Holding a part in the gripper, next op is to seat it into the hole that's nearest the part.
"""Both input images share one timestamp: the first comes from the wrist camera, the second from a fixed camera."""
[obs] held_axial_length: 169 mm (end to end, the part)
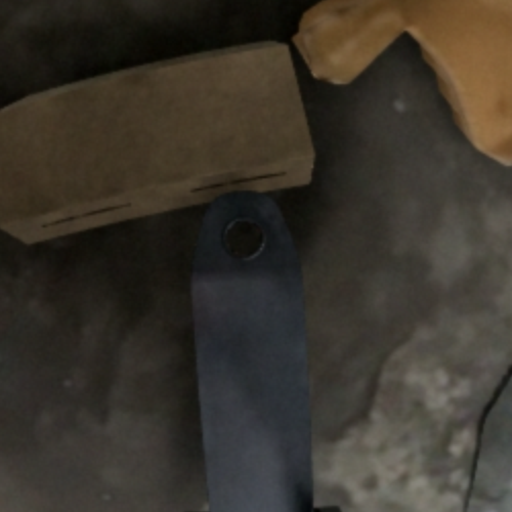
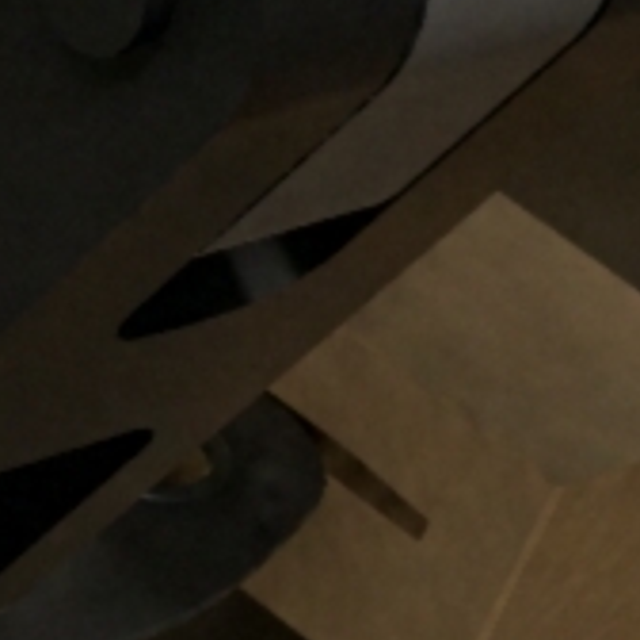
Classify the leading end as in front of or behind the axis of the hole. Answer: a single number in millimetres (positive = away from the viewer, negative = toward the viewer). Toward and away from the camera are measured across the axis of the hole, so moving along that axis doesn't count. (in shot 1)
-2
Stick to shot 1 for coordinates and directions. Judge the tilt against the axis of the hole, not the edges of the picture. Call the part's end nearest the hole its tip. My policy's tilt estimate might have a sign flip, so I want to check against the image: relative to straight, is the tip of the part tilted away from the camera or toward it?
The tip is tilted toward the camera.
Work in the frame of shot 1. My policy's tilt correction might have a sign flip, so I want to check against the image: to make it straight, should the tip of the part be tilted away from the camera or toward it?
The tip should be tilted away from the camera.
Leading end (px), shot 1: (240, 190)
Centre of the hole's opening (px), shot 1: (238, 181)
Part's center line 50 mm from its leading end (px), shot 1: (254, 404)
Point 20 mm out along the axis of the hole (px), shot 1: (254, 262)
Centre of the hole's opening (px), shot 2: (287, 424)
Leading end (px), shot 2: (273, 406)
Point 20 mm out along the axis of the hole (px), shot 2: (98, 481)
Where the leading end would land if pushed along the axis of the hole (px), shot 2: (301, 398)
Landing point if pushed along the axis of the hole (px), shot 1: (238, 178)
